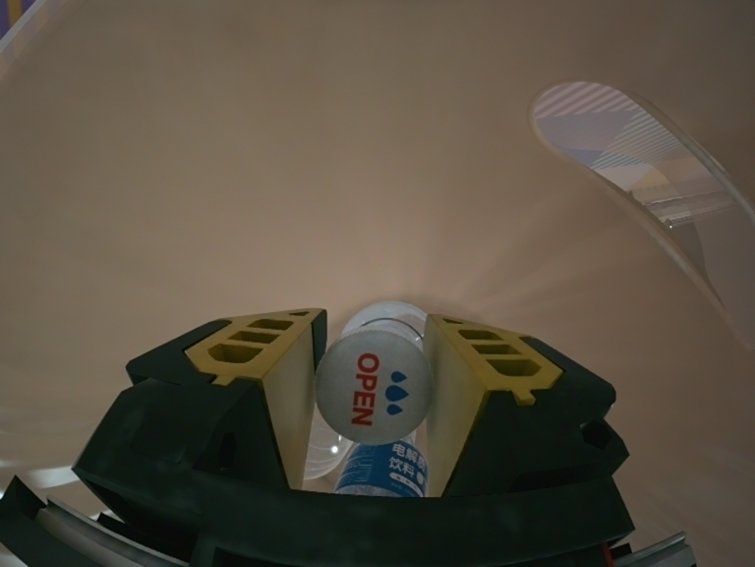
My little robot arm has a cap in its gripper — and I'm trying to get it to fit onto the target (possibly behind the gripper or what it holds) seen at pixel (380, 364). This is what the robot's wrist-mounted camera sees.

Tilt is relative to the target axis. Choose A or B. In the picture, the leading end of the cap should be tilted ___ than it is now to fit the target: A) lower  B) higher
A

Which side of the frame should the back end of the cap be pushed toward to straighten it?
Left

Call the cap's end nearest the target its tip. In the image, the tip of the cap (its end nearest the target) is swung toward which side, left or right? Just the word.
left

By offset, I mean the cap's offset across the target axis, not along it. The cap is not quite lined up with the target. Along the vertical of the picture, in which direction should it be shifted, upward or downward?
Upward

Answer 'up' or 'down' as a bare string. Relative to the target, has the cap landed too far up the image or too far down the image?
down

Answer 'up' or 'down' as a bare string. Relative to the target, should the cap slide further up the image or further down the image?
up
